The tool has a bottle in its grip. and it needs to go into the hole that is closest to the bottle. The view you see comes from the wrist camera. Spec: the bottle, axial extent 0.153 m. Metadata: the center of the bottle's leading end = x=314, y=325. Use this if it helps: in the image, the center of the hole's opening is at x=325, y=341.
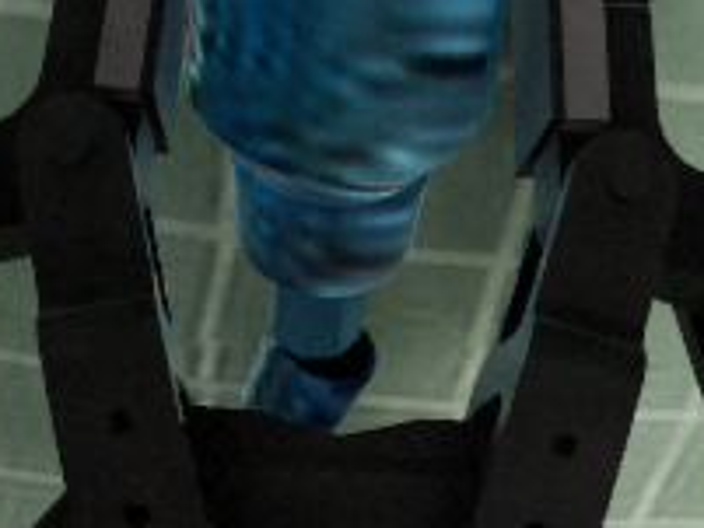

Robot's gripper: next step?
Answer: Swing the bottle's rear end 13° right and 9° away from the camera, pivoting on its leading end. Move the bottle 3 mm right and 1 mm away from the camera. Then push it straight in.
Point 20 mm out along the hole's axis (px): x=369, y=257
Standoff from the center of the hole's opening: 3 mm
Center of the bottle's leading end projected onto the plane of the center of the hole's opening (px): x=308, y=337
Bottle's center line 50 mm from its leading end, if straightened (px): x=435, y=85
